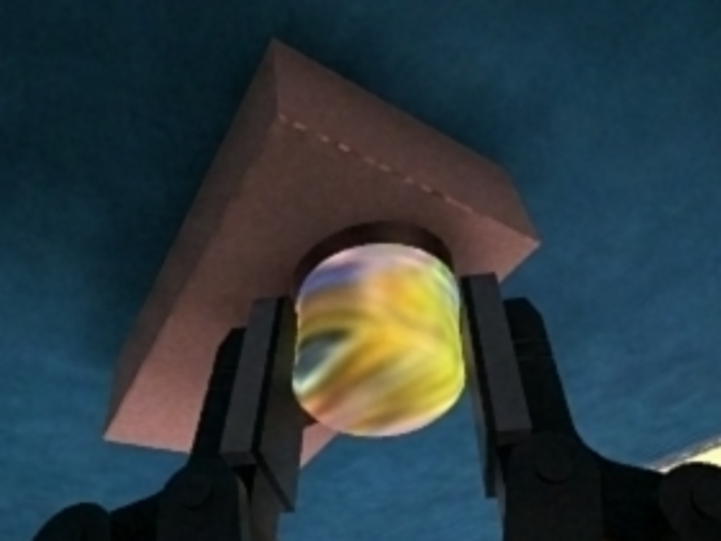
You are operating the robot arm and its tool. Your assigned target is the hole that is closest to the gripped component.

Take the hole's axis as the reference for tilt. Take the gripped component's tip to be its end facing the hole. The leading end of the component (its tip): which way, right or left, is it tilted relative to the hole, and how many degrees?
Right, 7°

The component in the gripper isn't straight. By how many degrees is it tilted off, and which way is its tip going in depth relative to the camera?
5°, tip away from the camera

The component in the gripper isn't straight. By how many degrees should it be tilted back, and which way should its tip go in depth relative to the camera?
5°, tip toward the camera

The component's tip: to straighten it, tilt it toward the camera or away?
Toward, by 5°.
